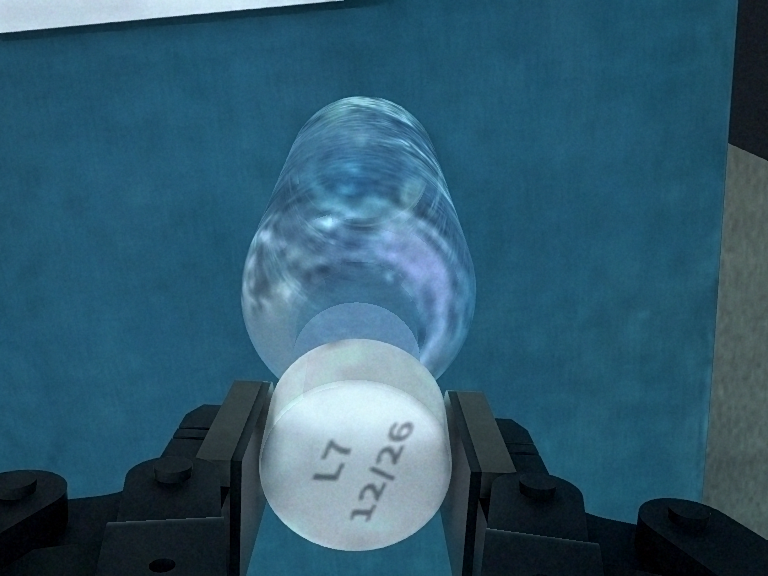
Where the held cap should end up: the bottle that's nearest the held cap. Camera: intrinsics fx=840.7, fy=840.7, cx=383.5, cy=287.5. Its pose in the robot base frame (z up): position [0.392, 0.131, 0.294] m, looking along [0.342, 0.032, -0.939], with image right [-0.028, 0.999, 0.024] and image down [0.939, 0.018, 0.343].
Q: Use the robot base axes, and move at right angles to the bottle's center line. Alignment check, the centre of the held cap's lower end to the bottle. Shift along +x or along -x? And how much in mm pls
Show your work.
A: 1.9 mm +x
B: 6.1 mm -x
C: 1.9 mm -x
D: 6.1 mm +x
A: Move right ≈ -0.3 mm, along [-0.01, 1.00, 0.00]
Move farther from the camera ≈ -1.9 mm, along [1.00, 0.01, 0.00]
x: -0.3 × -0.01 + -1.9 × 1.0 = -1.9 mm
Final answer: C
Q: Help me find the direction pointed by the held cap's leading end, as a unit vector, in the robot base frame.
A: [0.02, 0.01, -1.00]
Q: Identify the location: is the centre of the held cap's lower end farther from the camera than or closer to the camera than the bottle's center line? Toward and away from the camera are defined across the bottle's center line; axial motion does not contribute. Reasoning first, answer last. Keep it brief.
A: Leading end at (357, 419), bottle at (356, 362)
Gap along the axis ≈ 20.5 mm
Pushed straight on, it lands at (358, 370)
Its miss has a component of 8.5 px farther from the camera
Scale that way ≈ 4.45 px/mm
Offset = 8.5 / 4.45 = 1.9 mm
Final answer: farther
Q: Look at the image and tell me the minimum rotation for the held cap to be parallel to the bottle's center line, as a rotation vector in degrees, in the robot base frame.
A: [0, 1, 0]
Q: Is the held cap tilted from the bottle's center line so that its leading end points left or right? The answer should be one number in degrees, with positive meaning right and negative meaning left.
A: 0
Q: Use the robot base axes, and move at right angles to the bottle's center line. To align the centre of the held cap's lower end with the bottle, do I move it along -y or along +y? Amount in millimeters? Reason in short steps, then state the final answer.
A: Move right ≈ -0.3 mm, along [-0.01, 1.00, 0.00]
Move farther from the camera ≈ -1.9 mm, along [1.00, 0.01, 0.00]
y: -0.3 × 1.0 + -1.9 × 0.01 = -0.3 mm
Final answer: 0.3 mm -y
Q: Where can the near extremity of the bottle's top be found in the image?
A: (357, 302)
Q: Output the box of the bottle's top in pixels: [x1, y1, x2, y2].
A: [293, 303, 419, 418]
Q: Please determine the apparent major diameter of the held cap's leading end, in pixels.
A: 177
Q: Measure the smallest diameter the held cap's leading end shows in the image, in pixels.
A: 158
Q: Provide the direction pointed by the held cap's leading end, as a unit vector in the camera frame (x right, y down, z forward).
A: [-0.02, -0.32, 0.95]
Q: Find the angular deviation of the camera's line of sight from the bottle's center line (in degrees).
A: 25
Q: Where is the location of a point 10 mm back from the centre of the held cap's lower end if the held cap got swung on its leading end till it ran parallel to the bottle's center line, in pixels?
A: (357, 448)
